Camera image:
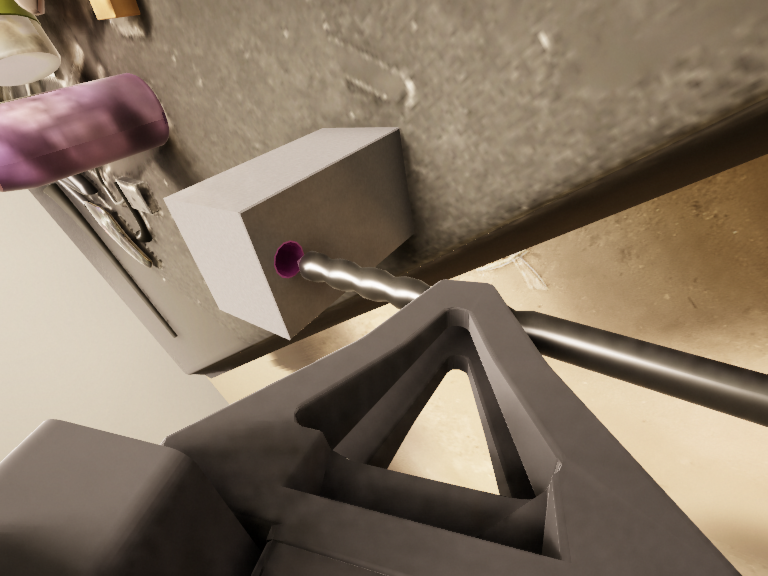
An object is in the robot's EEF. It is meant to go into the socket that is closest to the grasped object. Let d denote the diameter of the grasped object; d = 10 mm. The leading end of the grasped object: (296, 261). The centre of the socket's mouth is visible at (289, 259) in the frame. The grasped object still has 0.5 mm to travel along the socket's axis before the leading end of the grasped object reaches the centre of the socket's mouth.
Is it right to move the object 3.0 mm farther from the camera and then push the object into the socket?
No. That move goes the wrong way. Swing the object's back end 6 degrees closer to the camera, pivoting on its leading end. Shift the object 3.0 mm closer to the camera. Then push it straight in.
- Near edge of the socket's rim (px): (275, 256)
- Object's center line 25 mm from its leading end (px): (356, 278)
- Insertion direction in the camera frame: [-0.80, -0.22, 0.56]
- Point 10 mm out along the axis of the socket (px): (310, 265)
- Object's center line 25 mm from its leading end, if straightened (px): (351, 275)
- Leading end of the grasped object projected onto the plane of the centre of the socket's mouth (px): (296, 261)
